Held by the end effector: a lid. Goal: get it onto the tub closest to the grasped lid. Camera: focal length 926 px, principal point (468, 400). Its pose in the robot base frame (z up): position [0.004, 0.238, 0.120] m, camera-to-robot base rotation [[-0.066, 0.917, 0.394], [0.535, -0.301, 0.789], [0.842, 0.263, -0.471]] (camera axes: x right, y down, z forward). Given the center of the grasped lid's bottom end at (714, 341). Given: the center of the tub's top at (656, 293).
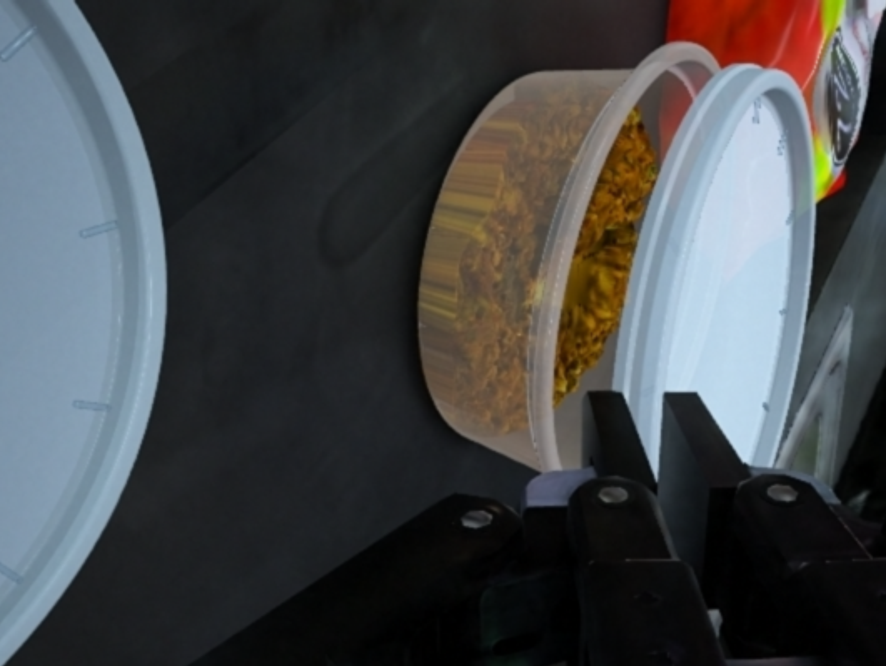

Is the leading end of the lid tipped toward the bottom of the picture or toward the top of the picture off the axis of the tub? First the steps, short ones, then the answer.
Leading end at (714, 341)
10 mm back along its center line: (758, 347)
If it were straight, that would be at (757, 351)
The difference has a component of 4.1 px toward the top of the picture
At about 4.5 px/mm, that's 4.1 / 4.5 = 0.9 mm
Its back end leans asin(0.9 / 10) = 5° that way, so its leading end points toward the bottom of the picture
Final answer: down

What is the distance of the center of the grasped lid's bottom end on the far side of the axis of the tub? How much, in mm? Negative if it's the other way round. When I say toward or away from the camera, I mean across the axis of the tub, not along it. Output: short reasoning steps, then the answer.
Leading end at (714, 341), tub at (656, 293)
Gap along the axis ≈ 20.8 mm
Pushed straight on, it lands at (630, 320)
Its miss has a component of 18.6 px to the near side
Scale that way ≈ 1.36 px/mm
Offset = 18.6 / 1.36 = 13.7 mm
Final answer: -13.7

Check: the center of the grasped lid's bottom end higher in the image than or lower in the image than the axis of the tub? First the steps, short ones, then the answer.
Leading end at (714, 341), tub at (656, 293)
Gap along the axis ≈ 20.8 mm
Pushed straight on, it lands at (630, 320)
Its miss has a component of 32.2 px toward the bottom of the picture
Scale that way ≈ 4.11 px/mm
Offset = 32.2 / 4.11 = 7.8 mm
Final answer: lower

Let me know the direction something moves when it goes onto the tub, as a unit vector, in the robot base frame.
[0.00, 0.00, -1.00]

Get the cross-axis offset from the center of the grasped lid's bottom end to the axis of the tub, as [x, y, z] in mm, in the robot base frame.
[-3.4, 15.4, 0.0]

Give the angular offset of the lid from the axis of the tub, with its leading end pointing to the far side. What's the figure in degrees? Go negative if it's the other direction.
1

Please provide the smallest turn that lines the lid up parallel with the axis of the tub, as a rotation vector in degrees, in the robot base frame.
[1, 5, 0]

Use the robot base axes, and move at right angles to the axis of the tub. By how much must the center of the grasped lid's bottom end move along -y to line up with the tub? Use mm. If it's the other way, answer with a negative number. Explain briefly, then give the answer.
Move toward the bottom of the picture ≈ -7.8 mm, along [0.95, -0.30, 0.00]
Move to the far side ≈ 13.6 mm, along [0.30, 0.95, 0.00]
y: -7.8 × -0.3 + 13.6 × 0.95 = 15.3 mm
Final answer: -15.3
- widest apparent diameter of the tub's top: 483 px
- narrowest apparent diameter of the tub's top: 159 px
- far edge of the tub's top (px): (716, 310)
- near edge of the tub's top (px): (562, 267)
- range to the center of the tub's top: 23.9 cm
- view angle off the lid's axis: 74°
